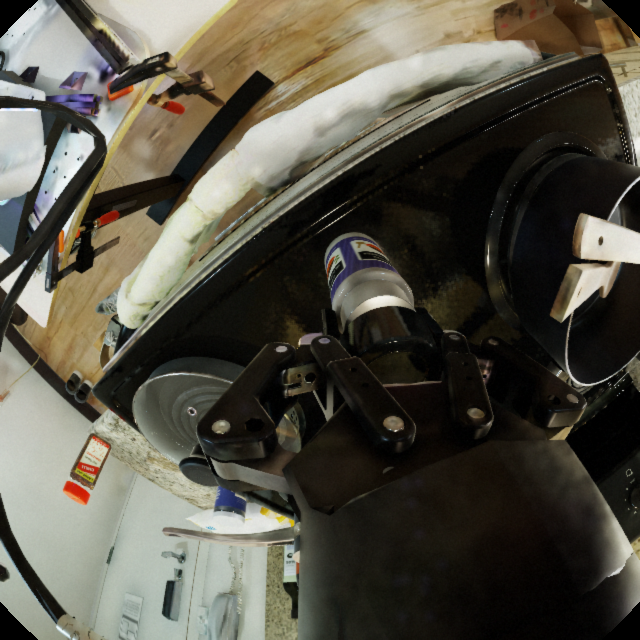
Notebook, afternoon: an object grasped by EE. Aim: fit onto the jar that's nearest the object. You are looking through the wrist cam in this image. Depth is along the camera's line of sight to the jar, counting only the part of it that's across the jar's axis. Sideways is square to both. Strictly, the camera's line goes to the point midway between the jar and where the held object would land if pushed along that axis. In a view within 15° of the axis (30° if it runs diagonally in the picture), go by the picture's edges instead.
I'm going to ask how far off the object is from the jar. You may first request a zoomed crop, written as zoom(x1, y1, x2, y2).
zoom(320, 260, 470, 410)
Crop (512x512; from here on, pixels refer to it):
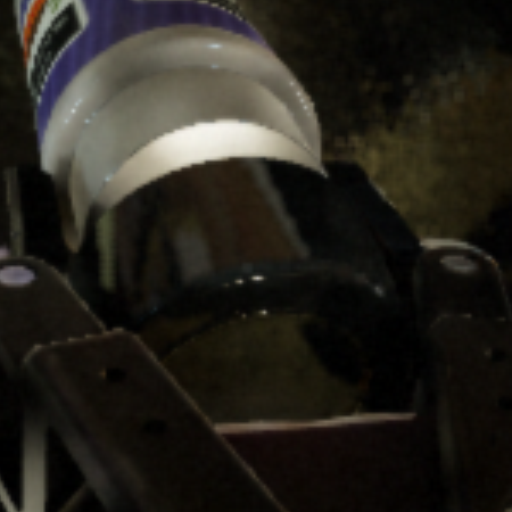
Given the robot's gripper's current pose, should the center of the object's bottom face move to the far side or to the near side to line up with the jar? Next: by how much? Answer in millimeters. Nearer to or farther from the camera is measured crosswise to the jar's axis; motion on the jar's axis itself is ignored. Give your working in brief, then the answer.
Leading end at (222, 282), jar at (211, 237)
Gap along the axis ≈ 7.5 mm
Pushed straight on, it lands at (211, 253)
Its miss has a component of 15.0 px to the far side
Scale that way ≈ 5.44 px/mm
Offset = 15.0 / 5.44 = 2.8 mm
Final answer: Near side, 2.8 mm
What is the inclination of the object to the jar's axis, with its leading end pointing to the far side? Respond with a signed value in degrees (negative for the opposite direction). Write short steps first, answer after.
Leading end at (222, 282)
20 mm back along its center line: (251, 387)
If it were straight, that would be at (255, 372)
The difference has a component of 13.1 px to the far side
At about 5.56 px/mm, that's 13.1 / 5.56 = 2.4 mm
Its tail end leans asin(2.4 / 20) = 7° that way, so its leading end points to the near side
Final answer: -7
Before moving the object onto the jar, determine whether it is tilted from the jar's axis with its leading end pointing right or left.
Right
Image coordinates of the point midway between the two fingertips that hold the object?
(180, 211)
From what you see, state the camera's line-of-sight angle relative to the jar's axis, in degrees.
36°
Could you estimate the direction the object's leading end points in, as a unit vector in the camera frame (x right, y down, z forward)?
[-0.03, -0.62, 0.78]
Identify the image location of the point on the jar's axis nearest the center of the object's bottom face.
(223, 265)
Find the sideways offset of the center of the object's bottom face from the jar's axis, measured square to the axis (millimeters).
2.9 mm
